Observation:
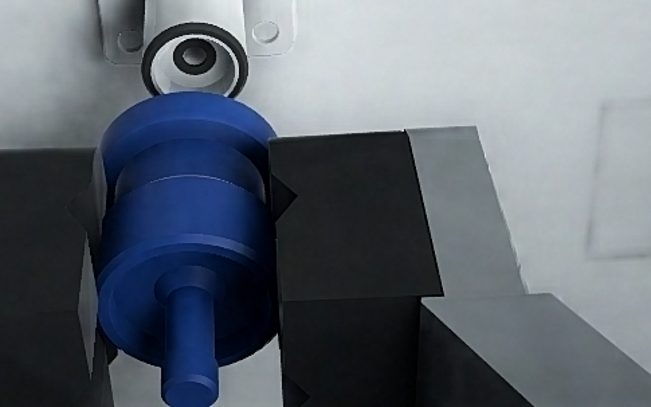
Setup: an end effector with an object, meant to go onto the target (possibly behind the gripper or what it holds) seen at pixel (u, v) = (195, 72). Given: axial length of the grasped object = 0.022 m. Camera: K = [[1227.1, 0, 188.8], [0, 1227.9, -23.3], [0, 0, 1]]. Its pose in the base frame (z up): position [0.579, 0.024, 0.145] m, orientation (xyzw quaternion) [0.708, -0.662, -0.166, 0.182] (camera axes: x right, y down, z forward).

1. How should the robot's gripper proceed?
Tilt the object's rear end 5° toward the camera, pivoting on its leading end. Shift the object 6.1 mm toward the camera. Then guide it straight on.
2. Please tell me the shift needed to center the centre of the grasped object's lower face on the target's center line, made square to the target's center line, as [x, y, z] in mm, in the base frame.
[6.1, 0.0, 0.0]
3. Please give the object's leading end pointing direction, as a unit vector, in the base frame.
[0.08, 0.00, -1.00]
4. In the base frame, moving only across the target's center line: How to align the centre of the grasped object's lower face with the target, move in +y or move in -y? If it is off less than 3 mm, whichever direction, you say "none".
none
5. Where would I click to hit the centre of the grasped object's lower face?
(190, 160)
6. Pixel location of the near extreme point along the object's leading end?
(188, 86)
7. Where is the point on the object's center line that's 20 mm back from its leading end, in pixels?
(189, 369)
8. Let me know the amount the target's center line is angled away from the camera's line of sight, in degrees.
33°
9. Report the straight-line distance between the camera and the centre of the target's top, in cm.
9.6 cm
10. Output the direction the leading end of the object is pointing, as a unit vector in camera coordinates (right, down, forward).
[0.00, -0.55, 0.84]
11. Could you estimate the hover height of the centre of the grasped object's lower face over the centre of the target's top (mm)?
3.2 mm
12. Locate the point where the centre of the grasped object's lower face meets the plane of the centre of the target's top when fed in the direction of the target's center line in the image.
(189, 136)
